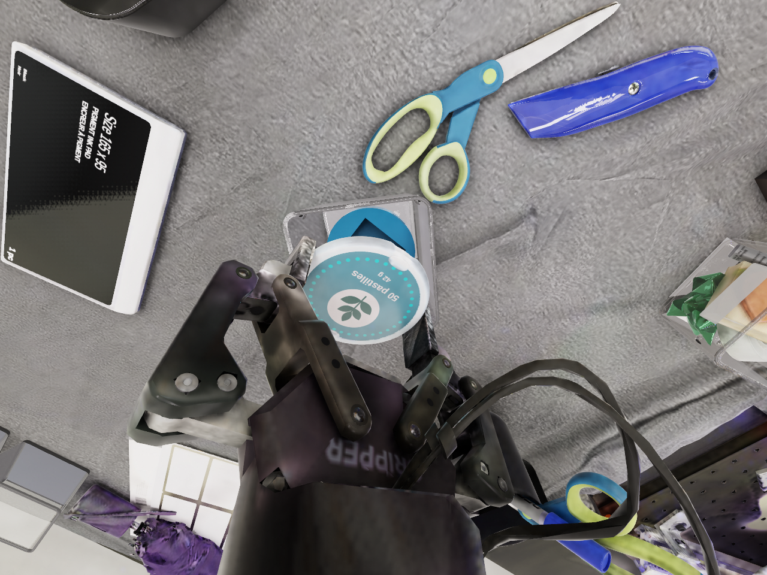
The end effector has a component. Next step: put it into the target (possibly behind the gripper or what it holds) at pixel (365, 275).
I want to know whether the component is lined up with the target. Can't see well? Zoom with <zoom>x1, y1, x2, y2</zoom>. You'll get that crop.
<zoom>220, 80, 530, 390</zoom>
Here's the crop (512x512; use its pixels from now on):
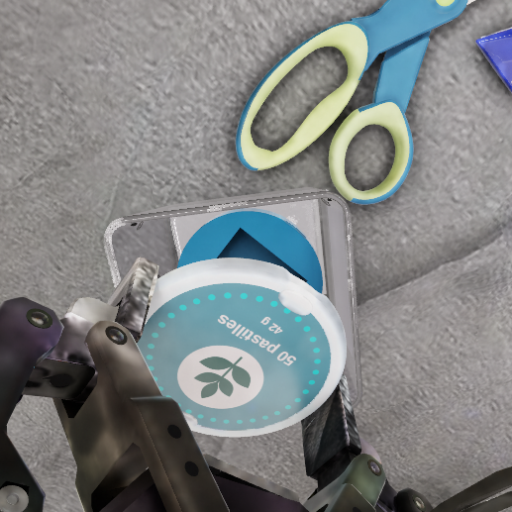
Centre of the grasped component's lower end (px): (234,355)
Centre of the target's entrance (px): (241,322)
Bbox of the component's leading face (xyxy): [121, 257, 345, 430]
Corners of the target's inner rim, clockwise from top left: (106,224), (344,195), (359,408), (157,426)
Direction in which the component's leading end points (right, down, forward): [-0.03, -0.63, 0.78]
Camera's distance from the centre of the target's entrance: 22.8 cm
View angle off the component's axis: 40.3°
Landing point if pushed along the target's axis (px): (244,311)

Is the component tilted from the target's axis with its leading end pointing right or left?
Left

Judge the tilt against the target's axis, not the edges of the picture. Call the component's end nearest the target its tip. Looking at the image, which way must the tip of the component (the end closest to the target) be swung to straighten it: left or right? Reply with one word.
right

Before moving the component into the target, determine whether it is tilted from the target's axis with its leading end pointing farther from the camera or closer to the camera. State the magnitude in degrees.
14.0° closer

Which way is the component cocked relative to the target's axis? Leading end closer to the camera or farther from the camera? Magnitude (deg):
14.0° closer

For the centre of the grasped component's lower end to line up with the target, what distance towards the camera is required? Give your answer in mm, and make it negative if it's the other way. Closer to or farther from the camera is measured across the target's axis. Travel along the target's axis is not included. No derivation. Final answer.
-5

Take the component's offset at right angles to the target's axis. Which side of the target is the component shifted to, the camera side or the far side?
The camera side, 5 mm.
